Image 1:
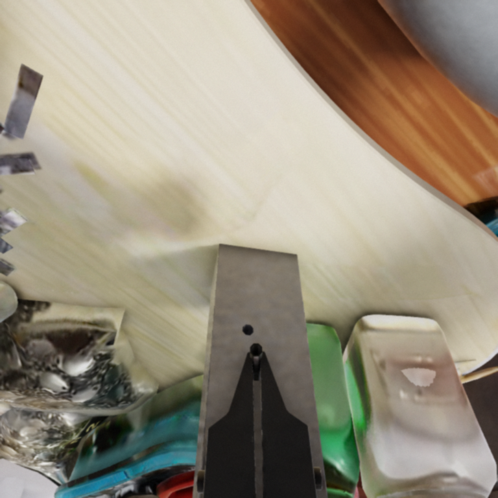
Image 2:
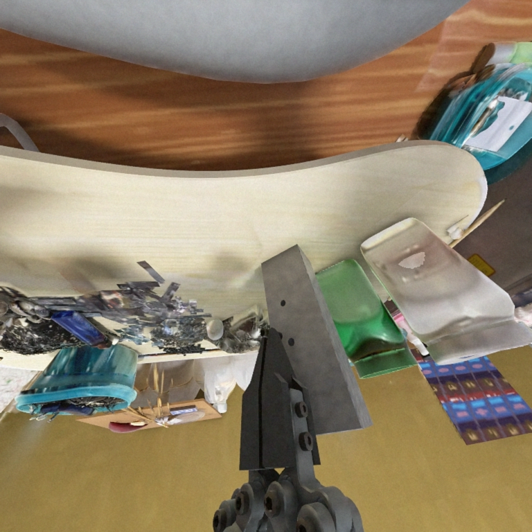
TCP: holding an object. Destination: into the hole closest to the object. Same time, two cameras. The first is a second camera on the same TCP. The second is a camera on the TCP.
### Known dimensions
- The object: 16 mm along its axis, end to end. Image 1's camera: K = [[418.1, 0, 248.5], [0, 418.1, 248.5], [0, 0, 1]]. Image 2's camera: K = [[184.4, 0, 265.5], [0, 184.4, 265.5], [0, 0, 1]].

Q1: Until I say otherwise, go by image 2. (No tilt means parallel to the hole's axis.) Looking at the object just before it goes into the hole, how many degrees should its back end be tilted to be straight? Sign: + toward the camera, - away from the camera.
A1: +7°
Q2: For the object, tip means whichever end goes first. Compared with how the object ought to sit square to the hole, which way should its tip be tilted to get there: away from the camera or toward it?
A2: Away from the camera
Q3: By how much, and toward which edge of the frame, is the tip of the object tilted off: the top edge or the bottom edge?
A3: 10° toward the top edge
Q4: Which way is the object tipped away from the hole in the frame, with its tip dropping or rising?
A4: rising
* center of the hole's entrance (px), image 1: x=247, y=396
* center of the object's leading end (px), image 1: x=256, y=374
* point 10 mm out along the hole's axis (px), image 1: x=252, y=383
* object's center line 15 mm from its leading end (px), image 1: x=256, y=352
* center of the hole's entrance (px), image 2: x=291, y=342
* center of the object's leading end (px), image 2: x=280, y=336
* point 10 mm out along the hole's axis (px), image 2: x=284, y=338
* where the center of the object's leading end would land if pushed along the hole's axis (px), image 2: x=291, y=342
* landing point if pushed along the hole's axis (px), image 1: x=248, y=396
